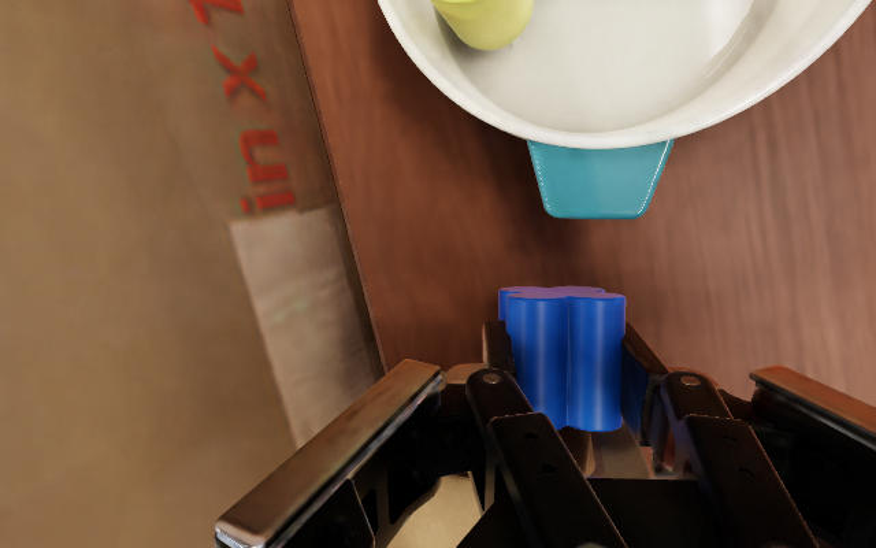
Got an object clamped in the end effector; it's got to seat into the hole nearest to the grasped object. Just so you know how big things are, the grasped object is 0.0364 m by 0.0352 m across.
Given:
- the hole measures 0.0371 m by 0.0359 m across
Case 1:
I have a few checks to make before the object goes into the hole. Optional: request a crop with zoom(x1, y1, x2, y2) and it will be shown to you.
zoom(390, 210, 700, 520)
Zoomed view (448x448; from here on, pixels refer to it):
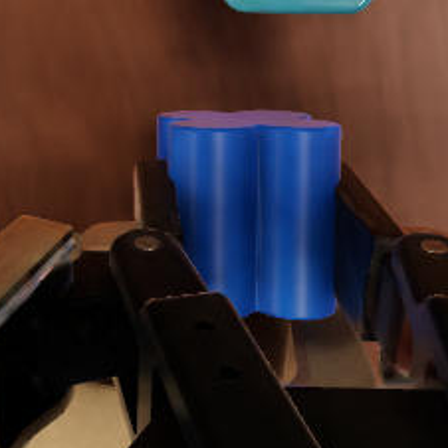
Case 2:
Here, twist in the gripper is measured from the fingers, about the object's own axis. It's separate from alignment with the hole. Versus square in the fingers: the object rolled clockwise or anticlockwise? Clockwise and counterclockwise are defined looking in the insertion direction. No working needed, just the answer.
anticlockwise
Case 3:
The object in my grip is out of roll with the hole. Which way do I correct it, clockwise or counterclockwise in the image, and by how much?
Clockwise, by 14°.
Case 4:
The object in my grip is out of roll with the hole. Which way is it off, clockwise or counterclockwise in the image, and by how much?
Counterclockwise, by 14°.
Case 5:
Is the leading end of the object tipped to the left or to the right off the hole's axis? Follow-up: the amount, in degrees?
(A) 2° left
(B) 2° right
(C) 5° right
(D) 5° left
C
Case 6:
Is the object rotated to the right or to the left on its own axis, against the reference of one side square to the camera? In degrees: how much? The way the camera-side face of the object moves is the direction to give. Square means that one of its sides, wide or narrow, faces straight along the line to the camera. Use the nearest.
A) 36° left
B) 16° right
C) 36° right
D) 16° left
B
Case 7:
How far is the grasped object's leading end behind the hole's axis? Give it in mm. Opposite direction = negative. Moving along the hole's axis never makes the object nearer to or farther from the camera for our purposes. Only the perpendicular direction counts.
6
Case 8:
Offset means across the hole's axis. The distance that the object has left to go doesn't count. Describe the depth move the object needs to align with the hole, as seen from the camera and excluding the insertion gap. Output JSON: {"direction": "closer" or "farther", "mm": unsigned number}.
{"direction": "closer", "mm": 6}
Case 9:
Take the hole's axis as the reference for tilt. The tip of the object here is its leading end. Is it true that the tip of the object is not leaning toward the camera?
No
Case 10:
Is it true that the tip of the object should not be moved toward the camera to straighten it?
Yes
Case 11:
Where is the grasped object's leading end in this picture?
x=240, y=292
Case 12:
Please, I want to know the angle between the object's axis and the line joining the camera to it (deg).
71°
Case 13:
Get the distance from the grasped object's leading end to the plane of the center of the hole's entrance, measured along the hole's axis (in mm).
8 mm
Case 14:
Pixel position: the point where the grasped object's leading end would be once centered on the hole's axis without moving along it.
x=211, y=299
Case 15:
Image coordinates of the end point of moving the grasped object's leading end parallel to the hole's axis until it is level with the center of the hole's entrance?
x=236, y=324
